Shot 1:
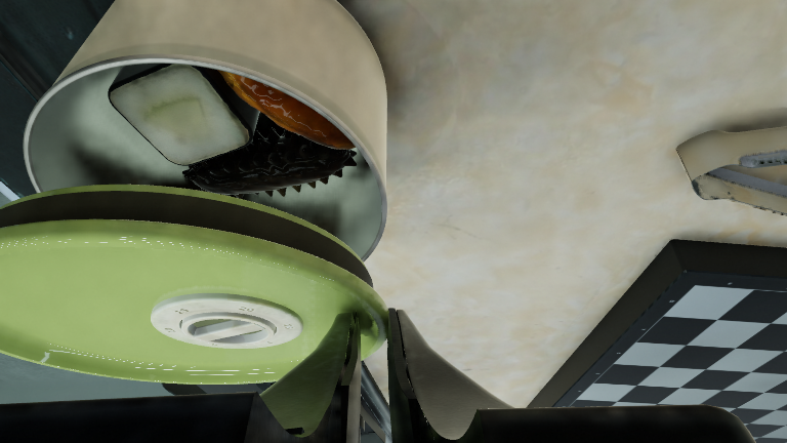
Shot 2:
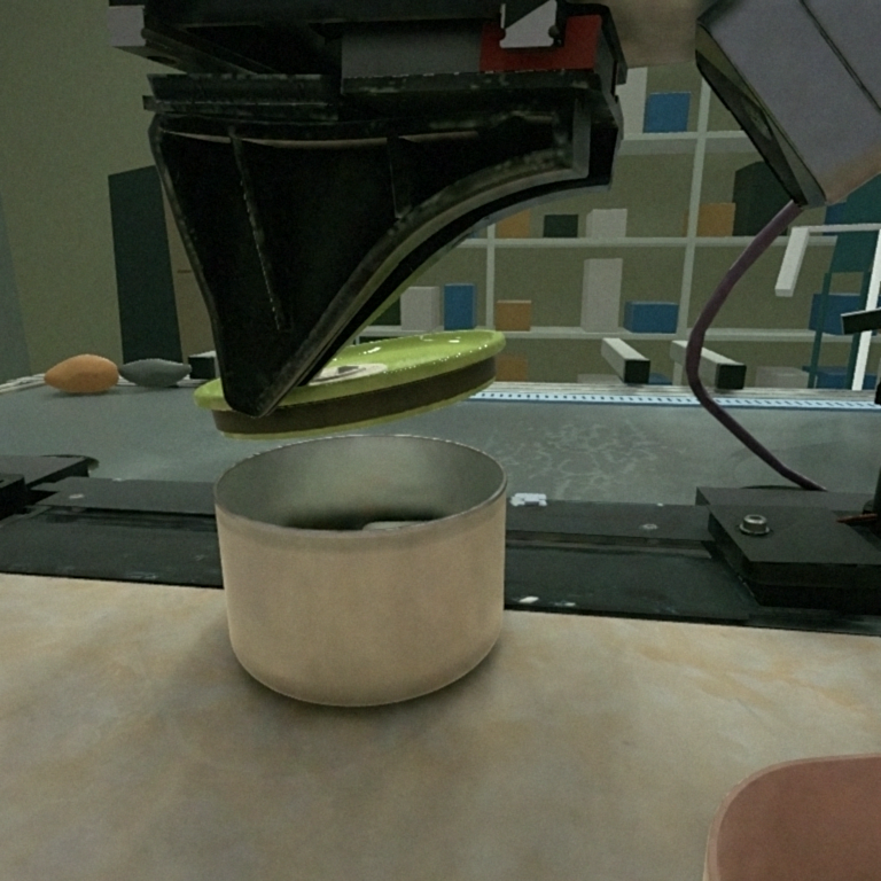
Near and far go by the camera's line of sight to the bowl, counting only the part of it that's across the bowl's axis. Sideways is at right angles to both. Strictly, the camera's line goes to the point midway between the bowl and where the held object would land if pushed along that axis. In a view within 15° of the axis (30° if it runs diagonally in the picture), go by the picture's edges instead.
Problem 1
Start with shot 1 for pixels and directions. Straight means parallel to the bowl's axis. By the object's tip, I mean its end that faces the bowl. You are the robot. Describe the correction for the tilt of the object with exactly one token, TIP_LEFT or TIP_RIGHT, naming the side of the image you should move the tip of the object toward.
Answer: TIP_RIGHT

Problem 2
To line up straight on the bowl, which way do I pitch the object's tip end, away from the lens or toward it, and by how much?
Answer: Away from the lens, 7°

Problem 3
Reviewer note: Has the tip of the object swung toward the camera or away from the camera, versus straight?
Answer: The tip has swung 7° toward the camera.
